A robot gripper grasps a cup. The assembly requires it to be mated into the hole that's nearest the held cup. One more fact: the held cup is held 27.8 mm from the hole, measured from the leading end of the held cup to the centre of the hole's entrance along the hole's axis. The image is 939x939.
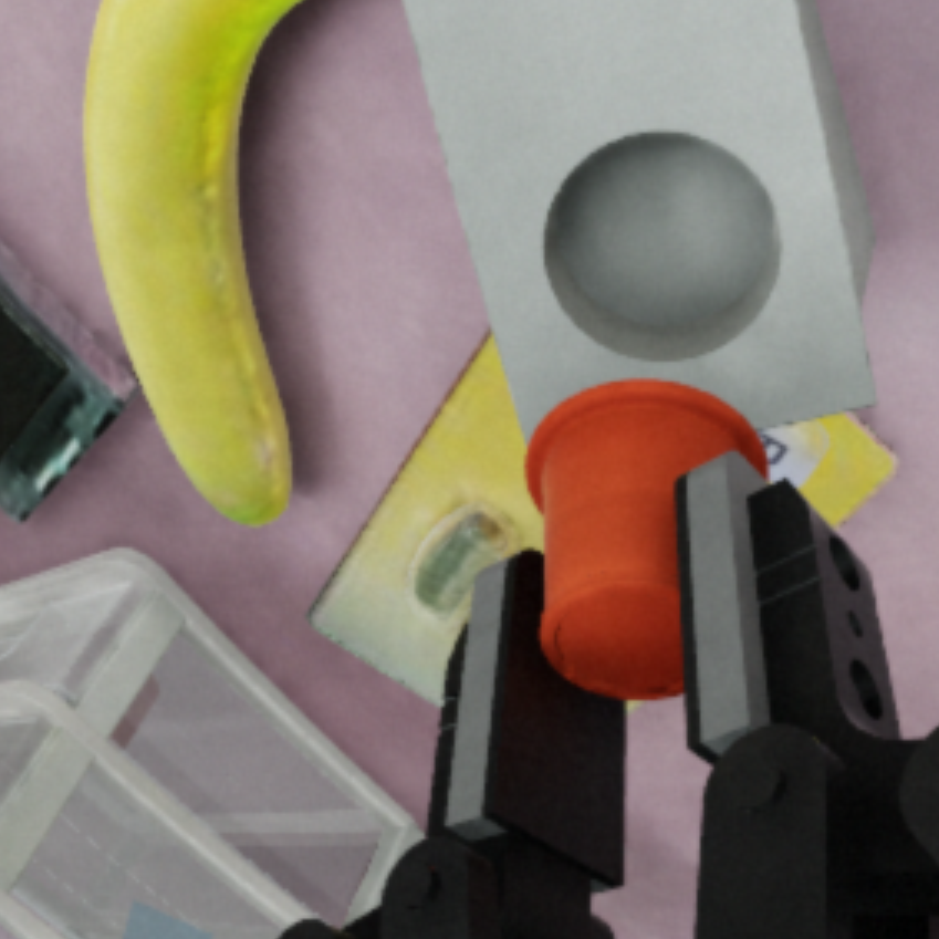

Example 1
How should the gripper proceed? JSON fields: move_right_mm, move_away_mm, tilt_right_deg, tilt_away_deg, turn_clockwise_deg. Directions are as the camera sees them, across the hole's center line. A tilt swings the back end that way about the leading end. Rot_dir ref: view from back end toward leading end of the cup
{"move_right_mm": -0.2, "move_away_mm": -21.8, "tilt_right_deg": 0, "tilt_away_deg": -18, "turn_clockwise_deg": 0}
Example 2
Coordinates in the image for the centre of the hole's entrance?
(661, 249)
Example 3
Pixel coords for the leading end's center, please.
(646, 469)
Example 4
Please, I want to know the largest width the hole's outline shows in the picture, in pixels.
238 px
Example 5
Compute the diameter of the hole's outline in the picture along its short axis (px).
229 px
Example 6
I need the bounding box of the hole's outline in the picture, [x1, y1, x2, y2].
[543, 131, 781, 361]
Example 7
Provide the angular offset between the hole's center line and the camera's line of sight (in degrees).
15°
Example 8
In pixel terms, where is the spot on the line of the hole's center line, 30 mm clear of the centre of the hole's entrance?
(656, 313)
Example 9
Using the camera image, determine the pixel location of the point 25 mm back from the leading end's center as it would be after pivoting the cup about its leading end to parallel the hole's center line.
(639, 567)
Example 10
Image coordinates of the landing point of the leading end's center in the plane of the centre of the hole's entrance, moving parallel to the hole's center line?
(652, 389)
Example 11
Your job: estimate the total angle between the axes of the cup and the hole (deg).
18°
